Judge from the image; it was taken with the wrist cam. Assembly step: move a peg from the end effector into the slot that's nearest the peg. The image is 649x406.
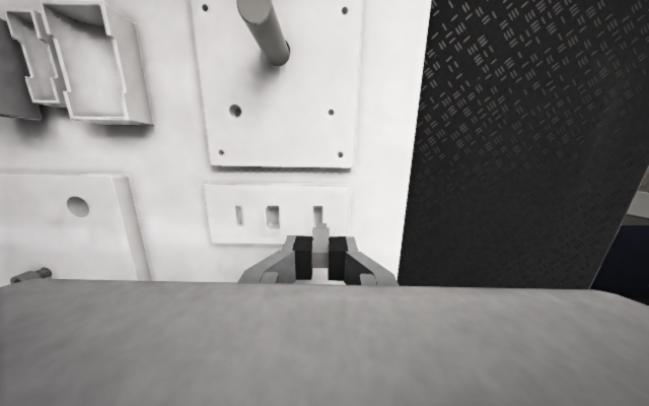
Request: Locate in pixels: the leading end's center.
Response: [321, 236]
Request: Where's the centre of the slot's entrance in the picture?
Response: [317, 218]
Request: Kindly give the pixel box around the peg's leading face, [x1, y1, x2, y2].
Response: [316, 223, 326, 248]
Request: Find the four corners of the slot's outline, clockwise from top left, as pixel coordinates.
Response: [312, 206], [322, 206], [322, 230], [312, 230]
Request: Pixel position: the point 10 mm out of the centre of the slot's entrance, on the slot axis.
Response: [317, 222]
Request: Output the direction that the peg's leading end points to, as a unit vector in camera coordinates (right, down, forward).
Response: [0.01, -0.33, 0.94]
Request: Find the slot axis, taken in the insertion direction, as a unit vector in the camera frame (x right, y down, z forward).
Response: [0.00, -0.24, 0.97]
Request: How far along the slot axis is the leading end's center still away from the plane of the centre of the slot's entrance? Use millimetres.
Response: Hard to tell from this far: probably 26 to 43 mm. A closer look would help.
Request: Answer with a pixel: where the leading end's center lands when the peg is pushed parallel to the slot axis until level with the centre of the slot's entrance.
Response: [322, 218]
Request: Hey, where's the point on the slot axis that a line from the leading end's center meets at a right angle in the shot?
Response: [315, 235]
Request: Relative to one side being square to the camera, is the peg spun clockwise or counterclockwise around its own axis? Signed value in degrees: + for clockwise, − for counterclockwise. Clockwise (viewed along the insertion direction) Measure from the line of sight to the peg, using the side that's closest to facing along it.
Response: -2
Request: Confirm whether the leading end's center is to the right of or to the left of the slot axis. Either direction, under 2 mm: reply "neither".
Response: right
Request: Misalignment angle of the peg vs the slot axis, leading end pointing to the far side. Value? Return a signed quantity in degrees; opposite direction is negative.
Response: -5
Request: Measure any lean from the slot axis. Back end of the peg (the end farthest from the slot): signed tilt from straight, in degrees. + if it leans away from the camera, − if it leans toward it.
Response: 5°
